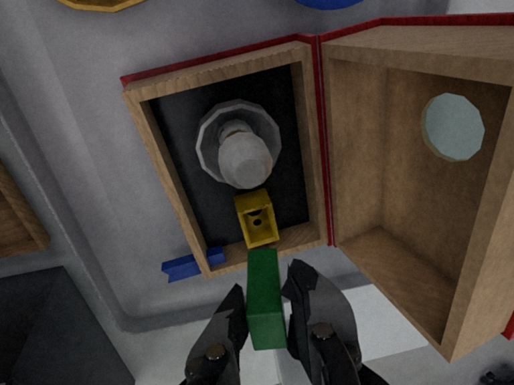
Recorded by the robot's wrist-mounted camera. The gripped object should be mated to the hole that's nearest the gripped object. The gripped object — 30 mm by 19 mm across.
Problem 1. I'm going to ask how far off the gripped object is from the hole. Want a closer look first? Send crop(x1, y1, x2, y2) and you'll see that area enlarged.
crop(180, 140, 390, 350)
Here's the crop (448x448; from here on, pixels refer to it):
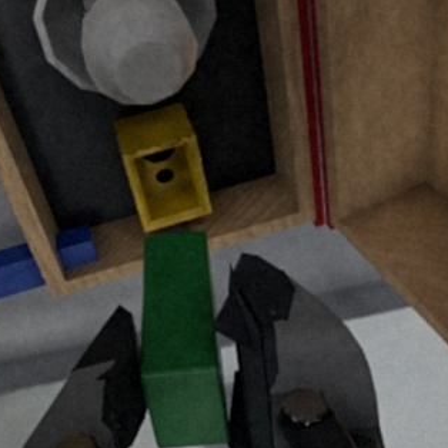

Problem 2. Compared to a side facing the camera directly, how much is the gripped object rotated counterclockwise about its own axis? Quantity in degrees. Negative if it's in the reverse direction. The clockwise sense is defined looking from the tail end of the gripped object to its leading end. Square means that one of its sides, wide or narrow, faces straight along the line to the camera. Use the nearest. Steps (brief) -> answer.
Across its leading end, its midline runs from (164, 253) to (195, 249)
Square to the camera, that would run from (164, 251) to (195, 250)
So it's rolled about 6° counterclockwise
Answer: 6

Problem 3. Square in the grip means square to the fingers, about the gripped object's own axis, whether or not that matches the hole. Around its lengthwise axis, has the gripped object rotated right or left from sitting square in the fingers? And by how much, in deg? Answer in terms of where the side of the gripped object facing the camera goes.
Right, 1°

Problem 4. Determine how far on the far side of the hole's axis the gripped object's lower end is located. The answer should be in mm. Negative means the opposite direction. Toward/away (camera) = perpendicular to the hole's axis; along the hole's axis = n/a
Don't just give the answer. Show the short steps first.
Leading end at (179, 251), hole at (169, 186)
Gap along the axis ≈ 34.4 mm
Pushed straight in, it lands at (159, 185)
Its miss has a component of 3.4 px closer to the camera
Scale that way ≈ 2.1 px/mm
Offset = 3.4 / 2.1 = 1.6 mm
Answer: -1.6

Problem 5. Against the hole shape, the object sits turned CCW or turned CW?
CW

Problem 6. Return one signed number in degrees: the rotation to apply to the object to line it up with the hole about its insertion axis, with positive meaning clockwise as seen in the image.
-4

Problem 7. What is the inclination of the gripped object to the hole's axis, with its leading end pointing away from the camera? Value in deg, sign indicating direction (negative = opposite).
5

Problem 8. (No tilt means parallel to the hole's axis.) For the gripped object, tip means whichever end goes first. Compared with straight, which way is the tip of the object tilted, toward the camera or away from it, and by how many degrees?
Away from the camera, 5°

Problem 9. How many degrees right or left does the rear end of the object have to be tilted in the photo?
10° right.

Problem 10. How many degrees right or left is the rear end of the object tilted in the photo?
10° left.

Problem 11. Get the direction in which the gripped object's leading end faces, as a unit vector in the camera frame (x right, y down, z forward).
[-0.01, -0.49, 0.87]

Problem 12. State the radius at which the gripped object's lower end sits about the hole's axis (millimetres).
3.8 mm
